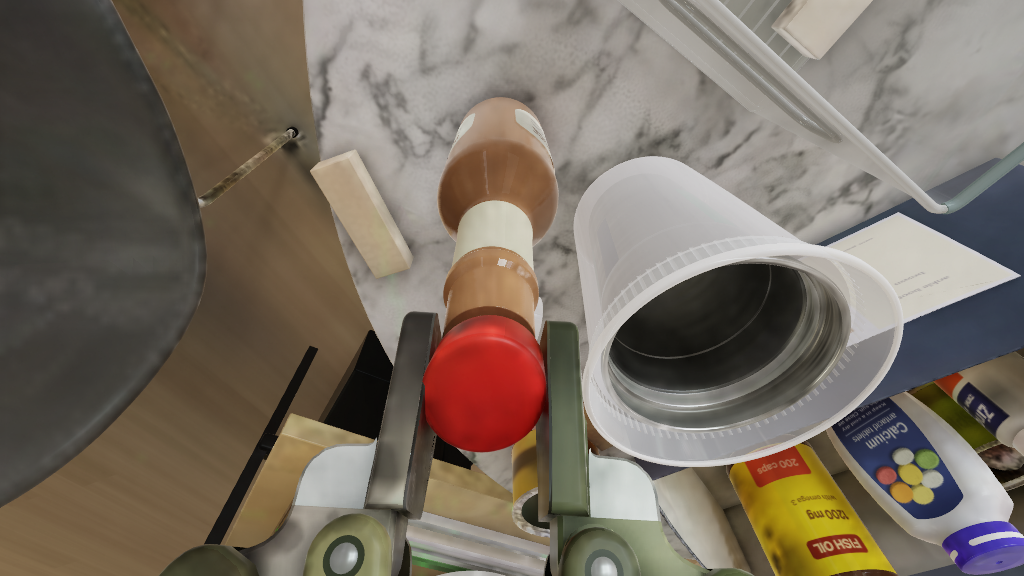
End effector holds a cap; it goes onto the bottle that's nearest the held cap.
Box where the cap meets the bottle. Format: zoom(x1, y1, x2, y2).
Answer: zoom(360, 270, 580, 490)
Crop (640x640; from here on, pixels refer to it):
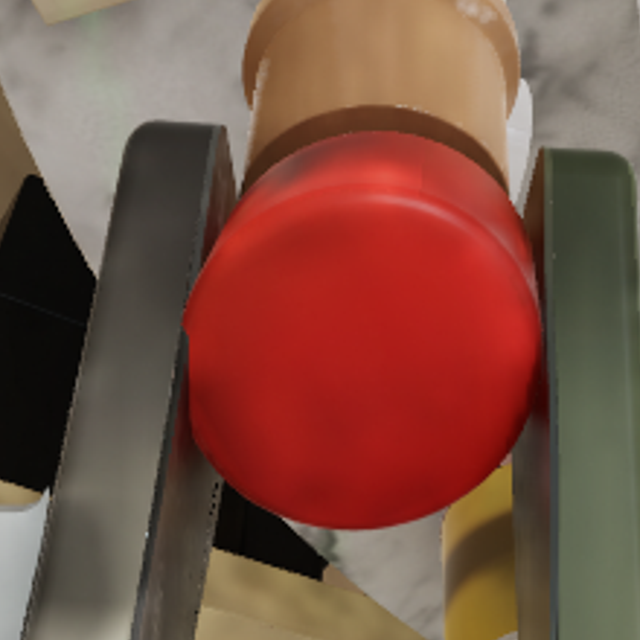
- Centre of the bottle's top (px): (375, 214)
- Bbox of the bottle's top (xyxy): [238, 105, 512, 310]
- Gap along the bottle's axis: 10.3 mm
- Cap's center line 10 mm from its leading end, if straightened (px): (369, 397)
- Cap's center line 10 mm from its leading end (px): (369, 357)

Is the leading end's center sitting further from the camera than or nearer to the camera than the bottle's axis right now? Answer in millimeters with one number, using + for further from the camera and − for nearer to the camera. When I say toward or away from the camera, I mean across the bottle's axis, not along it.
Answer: -1.7

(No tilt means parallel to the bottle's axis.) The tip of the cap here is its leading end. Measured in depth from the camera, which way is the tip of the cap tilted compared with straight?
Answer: Away from the camera

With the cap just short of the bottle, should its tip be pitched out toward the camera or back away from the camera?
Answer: Out toward the camera
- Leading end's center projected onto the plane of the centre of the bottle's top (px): (375, 198)

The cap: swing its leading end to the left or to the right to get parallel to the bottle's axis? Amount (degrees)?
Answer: 0 degrees
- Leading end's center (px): (372, 290)
